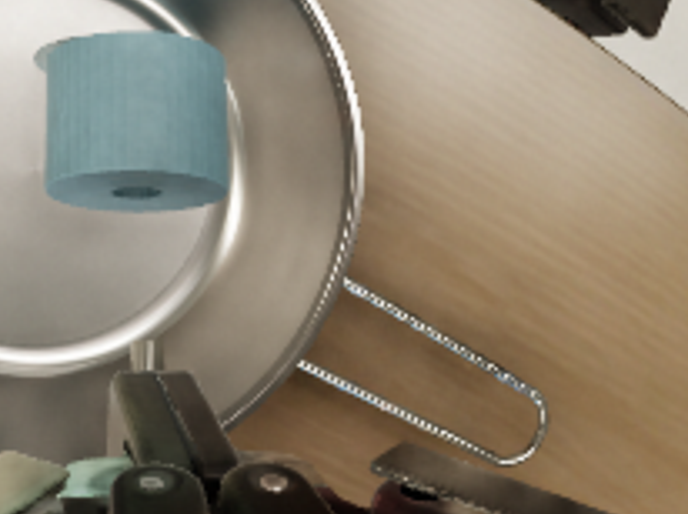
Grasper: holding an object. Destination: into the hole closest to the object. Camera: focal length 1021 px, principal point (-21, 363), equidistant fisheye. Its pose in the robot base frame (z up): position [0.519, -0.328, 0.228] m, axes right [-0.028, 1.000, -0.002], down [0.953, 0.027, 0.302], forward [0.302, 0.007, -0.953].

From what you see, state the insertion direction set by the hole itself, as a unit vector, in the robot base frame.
[-0.93, 0.00, -0.36]
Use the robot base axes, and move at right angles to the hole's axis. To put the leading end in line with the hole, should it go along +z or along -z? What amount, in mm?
Unclear from this view: somewhere between 8 mm -z and 2 mm +z. A closer look or another angle would help.
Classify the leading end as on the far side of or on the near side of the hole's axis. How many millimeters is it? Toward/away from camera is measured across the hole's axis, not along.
Can't tell exactly from this view: probably between 1 mm to the near side and 10 mm to the far side. I'd look again from closer, or from another side.
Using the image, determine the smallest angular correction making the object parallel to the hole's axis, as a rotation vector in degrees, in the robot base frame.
[1, 2, -3]
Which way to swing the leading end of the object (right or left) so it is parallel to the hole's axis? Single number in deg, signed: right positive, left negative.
3
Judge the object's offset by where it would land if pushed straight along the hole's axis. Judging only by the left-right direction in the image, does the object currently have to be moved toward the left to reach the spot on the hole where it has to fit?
Yes
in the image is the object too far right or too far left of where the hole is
too far right
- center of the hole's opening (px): (136, 193)
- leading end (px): (147, 340)
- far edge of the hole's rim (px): (136, 198)
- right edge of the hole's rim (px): (162, 193)
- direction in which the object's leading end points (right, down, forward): [-0.03, -0.99, 0.10]
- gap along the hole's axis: 26 mm
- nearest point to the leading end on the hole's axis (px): (135, 340)
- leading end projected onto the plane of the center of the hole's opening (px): (148, 193)
